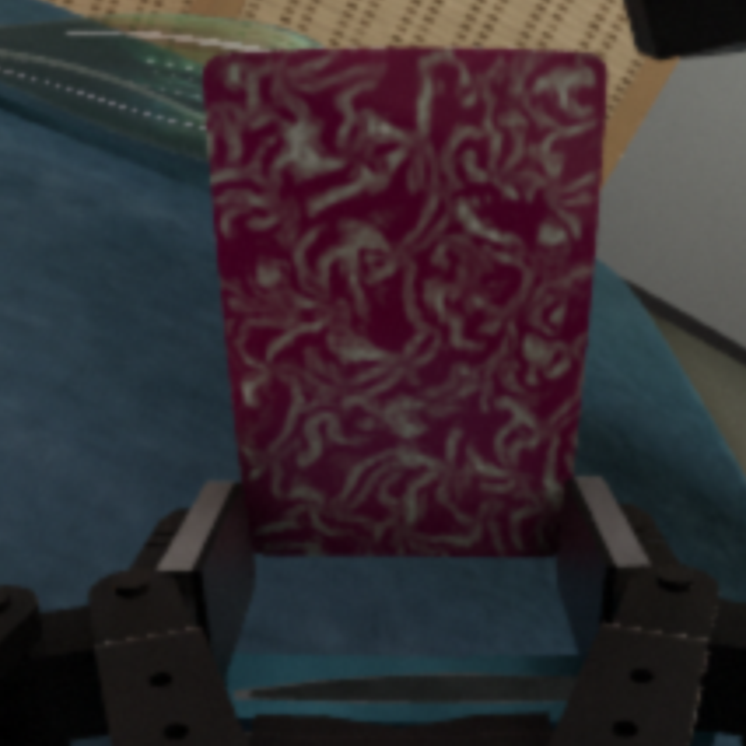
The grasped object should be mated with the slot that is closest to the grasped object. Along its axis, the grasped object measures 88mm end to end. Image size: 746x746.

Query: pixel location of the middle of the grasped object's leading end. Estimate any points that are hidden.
[406, 556]
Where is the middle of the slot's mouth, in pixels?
[447, 688]
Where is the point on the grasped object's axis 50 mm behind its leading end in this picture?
[406, 297]
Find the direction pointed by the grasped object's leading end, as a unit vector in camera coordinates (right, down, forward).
[0.01, 0.86, 0.50]
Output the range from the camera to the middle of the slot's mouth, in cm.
13.8 cm
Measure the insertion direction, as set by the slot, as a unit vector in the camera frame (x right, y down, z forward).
[0.01, 0.86, 0.51]
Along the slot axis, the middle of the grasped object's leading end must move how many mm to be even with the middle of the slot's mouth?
2 mm
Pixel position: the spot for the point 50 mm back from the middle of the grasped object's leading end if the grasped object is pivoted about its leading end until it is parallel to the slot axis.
[407, 298]
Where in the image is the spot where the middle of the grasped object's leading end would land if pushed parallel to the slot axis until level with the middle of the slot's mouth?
[406, 565]
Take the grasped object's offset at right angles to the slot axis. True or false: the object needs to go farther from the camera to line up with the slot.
False
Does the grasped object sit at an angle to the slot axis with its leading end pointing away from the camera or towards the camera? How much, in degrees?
0 deg
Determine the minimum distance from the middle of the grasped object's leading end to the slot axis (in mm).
31 mm
